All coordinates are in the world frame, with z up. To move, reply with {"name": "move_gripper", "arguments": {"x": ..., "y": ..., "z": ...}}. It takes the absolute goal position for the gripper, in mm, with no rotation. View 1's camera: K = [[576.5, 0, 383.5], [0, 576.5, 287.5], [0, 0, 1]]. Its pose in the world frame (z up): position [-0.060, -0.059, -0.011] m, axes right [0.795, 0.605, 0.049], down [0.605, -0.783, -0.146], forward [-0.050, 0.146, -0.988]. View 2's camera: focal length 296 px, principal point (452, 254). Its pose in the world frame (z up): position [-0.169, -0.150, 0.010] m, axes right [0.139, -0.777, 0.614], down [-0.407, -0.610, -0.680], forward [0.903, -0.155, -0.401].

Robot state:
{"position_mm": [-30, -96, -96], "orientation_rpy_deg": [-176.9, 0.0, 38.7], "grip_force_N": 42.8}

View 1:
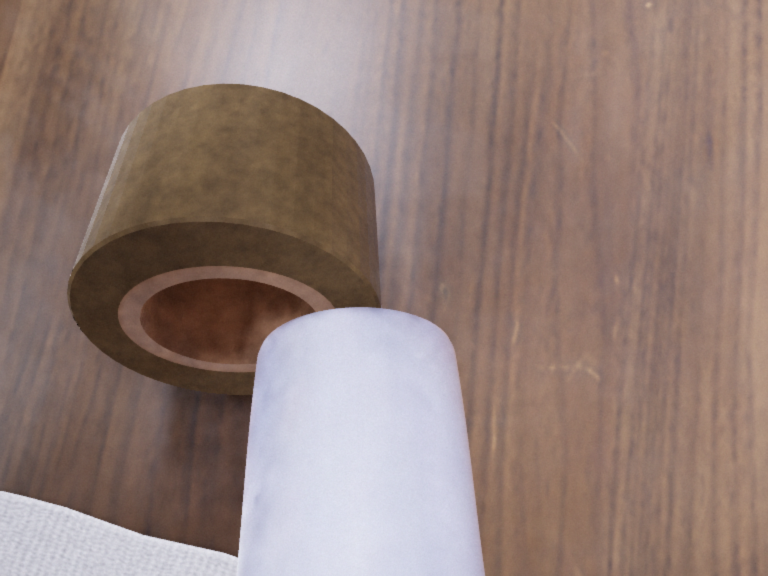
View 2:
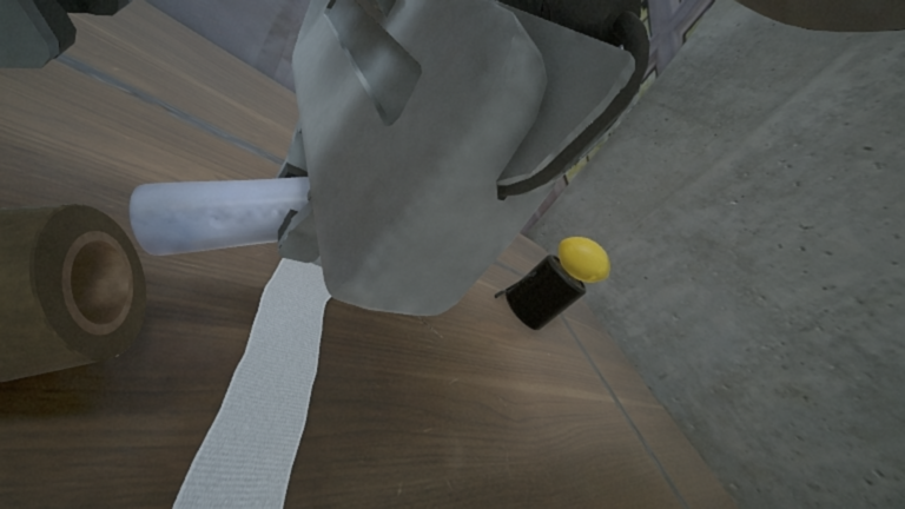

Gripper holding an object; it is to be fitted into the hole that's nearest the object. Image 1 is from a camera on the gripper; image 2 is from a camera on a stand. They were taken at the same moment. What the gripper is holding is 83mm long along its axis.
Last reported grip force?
42.8 N

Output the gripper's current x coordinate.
-30 mm

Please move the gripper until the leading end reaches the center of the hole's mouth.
{"name": "move_gripper", "arguments": {"x": -54, "y": -107, "z": -111}}
